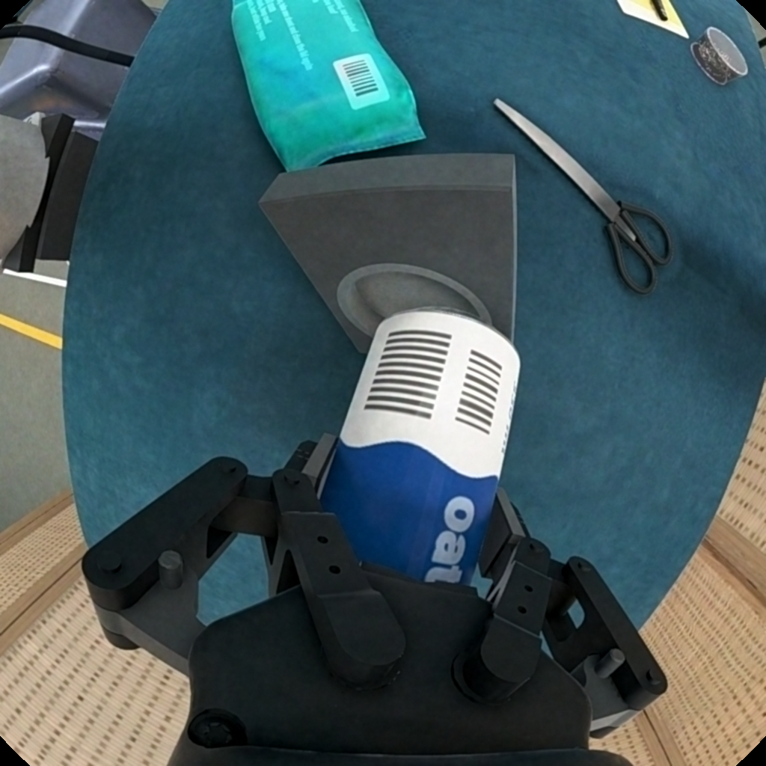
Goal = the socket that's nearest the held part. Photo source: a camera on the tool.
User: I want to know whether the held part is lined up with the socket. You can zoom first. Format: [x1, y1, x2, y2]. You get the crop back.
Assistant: [200, 230, 650, 680]
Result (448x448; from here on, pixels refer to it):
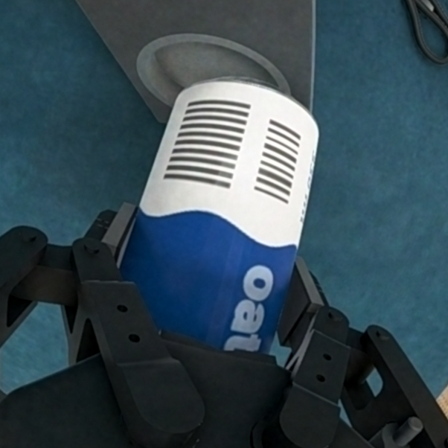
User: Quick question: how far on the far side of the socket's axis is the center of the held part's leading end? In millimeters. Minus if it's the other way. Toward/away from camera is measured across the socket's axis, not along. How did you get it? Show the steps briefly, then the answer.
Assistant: Leading end at (249, 109), socket at (211, 87)
Gap along the axis ≈ 8.5 mm
Pushed straight in, it lands at (253, 93)
Its miss has a component of 4.5 px closer to the camera
Scale that way ≈ 1.11 px/mm
Offset = 4.5 / 1.11 = 4.1 mm
Answer: -4.1
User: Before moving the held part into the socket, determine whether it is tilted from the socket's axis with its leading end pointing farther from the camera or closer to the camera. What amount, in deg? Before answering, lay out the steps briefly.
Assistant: Leading end at (249, 109)
50 mm back along its center line: (221, 214)
If it were straight, that would be at (223, 215)
The difference has a component of 0.1 px closer to the camera
At about 0.54 px/mm, that's 0.1 / 0.54 = 0.2 mm
Its tail end leans asin(0.2 / 50) = 0° that way
Answer: 0°
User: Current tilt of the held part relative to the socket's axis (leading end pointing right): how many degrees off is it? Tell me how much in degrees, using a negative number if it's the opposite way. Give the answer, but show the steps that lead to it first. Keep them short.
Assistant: Leading end at (249, 109)
50 mm back along its center line: (221, 214)
If it were straight, that would be at (223, 215)
The difference has a component of 1.5 px left
At about 2.46 px/mm, that's 1.5 / 2.46 = 0.6 mm
Its tail end leans asin(0.6 / 50) = 1° that way, so its leading end points right
Answer: 1
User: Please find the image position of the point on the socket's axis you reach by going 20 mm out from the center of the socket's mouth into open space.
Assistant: (201, 123)
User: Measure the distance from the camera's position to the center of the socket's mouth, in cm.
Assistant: 17.1 cm
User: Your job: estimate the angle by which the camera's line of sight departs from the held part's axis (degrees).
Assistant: 60°
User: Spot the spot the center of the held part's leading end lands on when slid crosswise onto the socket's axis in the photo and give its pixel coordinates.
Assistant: (207, 102)
